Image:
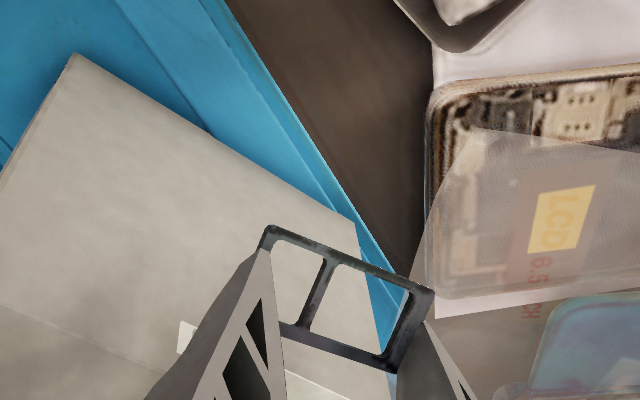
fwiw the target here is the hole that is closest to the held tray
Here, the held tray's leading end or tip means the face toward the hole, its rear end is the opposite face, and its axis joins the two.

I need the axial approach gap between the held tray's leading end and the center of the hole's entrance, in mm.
18 mm
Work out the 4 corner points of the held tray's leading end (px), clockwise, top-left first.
[226, 320], [394, 372], [399, 376], [229, 323]
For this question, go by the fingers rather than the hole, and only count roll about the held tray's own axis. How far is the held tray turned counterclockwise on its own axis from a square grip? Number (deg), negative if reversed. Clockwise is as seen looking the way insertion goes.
-2
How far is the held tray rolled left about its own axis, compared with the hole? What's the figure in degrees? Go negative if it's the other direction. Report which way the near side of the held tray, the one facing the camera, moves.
-6
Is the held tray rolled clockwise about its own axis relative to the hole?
no
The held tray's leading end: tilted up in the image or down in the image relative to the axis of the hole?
down
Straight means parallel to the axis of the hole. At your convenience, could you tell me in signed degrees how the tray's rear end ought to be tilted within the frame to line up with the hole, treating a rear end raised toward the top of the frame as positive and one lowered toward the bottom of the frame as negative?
-22°
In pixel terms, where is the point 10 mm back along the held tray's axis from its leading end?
[346, 287]
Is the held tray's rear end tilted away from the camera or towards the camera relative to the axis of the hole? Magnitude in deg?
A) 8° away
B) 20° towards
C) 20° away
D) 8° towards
C
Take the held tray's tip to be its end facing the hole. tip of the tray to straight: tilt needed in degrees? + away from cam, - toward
+20°
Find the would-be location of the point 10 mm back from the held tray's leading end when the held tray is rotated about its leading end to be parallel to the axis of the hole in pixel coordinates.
[363, 308]
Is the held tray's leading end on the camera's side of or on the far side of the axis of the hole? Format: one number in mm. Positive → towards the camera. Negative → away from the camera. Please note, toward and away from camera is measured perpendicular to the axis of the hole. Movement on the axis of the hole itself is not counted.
12
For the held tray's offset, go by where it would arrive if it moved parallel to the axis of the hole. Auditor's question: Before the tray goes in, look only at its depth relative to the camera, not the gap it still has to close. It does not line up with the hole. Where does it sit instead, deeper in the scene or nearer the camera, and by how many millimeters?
Nearer the camera, 12 mm
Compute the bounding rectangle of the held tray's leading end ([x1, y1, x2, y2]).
[226, 320, 399, 376]
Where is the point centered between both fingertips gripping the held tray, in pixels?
[341, 296]
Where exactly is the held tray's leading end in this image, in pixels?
[318, 350]
